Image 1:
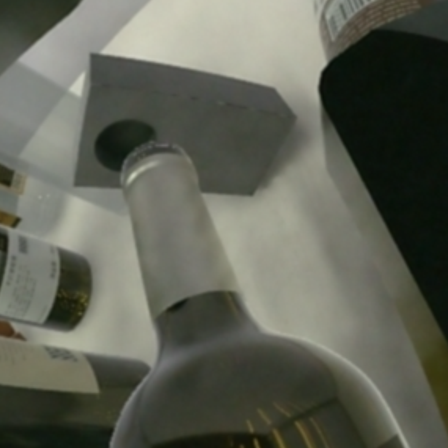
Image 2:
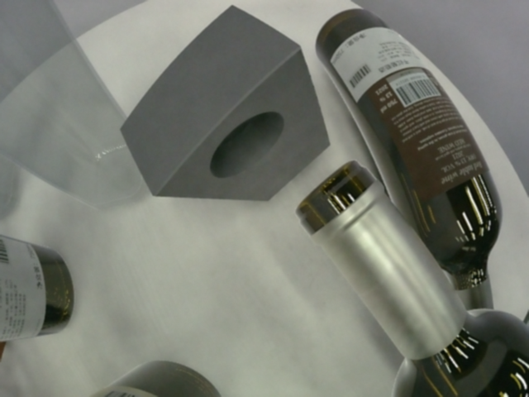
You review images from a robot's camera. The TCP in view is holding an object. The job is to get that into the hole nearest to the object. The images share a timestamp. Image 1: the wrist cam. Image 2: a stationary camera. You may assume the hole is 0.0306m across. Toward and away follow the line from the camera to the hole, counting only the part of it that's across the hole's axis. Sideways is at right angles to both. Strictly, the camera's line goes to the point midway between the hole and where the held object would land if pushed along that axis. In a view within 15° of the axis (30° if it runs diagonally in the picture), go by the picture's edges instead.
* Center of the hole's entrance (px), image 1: (126, 147)
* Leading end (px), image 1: (154, 166)
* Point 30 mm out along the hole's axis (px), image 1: (134, 191)
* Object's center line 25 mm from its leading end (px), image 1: (167, 211)
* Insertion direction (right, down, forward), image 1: [-0.33, -0.76, 0.56]
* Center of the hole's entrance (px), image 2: (249, 147)
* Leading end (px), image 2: (324, 185)
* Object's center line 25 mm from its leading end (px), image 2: (371, 243)
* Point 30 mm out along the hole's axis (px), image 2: (307, 216)
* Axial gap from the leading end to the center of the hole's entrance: 25 mm
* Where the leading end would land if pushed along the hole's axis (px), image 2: (276, 132)
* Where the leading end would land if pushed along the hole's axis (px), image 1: (146, 130)

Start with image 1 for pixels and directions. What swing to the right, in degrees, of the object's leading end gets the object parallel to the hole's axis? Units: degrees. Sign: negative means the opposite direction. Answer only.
1

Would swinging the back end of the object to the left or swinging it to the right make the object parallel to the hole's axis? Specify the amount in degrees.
Left, 1°

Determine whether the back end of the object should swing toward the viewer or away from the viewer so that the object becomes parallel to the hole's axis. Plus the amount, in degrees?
Toward, 1°

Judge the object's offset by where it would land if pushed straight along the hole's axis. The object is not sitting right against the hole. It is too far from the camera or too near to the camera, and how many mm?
Too near to the camera, by 7 mm.

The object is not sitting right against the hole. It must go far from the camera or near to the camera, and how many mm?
Far from the camera, by 7 mm.

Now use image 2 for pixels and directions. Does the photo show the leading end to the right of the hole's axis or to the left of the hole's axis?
Right

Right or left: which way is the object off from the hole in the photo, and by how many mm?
Right, 11 mm
